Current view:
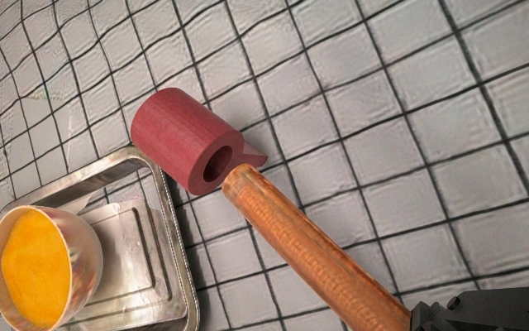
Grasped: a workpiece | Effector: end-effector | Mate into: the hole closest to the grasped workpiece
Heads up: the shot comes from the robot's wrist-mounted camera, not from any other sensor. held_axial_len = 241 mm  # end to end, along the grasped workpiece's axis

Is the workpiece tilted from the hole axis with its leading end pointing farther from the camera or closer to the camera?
farther
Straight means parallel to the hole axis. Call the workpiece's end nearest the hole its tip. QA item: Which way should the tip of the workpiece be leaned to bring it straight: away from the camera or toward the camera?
The tip should be leaned 5° toward the camera.
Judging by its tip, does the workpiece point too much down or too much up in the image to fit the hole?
up
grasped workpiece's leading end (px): [235, 178]
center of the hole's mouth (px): [218, 164]
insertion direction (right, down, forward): [-0.75, -0.56, 0.35]
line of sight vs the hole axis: 64 degrees
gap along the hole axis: 15.5 mm
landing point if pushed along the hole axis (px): [217, 164]
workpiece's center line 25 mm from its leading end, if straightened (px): [266, 203]
